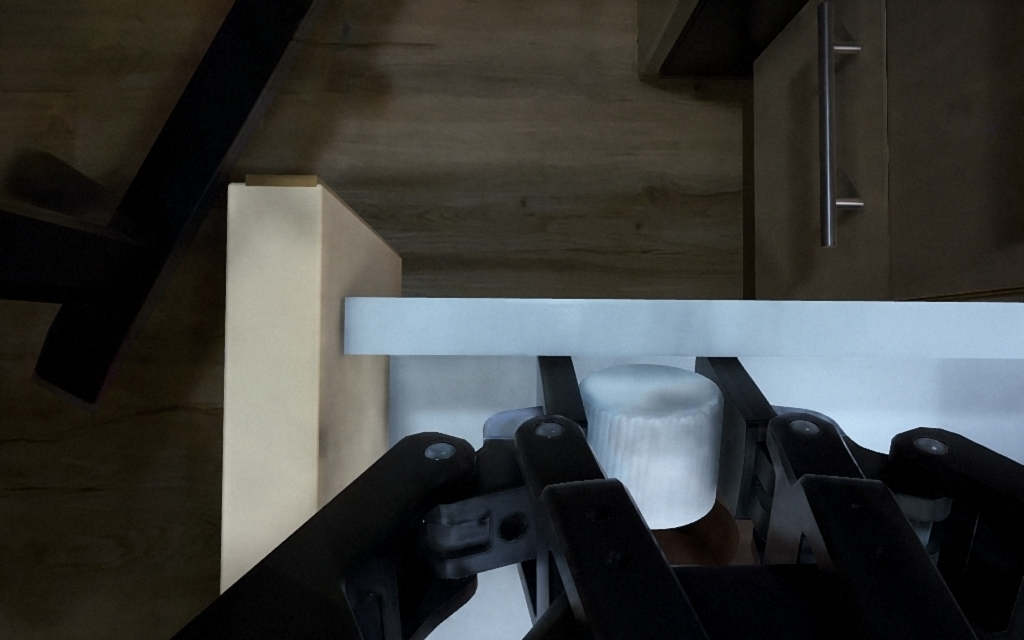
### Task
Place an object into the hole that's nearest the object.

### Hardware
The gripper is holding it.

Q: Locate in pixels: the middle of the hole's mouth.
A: x=664, y=524
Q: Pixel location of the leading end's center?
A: x=641, y=489
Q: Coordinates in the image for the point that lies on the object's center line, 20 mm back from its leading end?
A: x=644, y=402
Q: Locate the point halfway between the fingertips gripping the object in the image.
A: x=629, y=386
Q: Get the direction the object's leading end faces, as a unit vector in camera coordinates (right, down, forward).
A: [0.01, 0.96, 0.27]
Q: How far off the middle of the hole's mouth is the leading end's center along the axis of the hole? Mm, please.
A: 8.4 mm
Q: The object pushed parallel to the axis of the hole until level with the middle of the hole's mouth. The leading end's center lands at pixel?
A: x=637, y=521
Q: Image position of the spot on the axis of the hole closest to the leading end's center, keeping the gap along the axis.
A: x=667, y=492
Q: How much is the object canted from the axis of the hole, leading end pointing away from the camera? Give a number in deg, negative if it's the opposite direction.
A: -8
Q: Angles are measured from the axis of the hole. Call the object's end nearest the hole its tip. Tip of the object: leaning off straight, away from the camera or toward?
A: Toward
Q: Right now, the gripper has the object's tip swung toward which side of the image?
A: Right
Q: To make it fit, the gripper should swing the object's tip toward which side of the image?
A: Left
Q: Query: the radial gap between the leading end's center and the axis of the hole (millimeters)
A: 5.6 mm
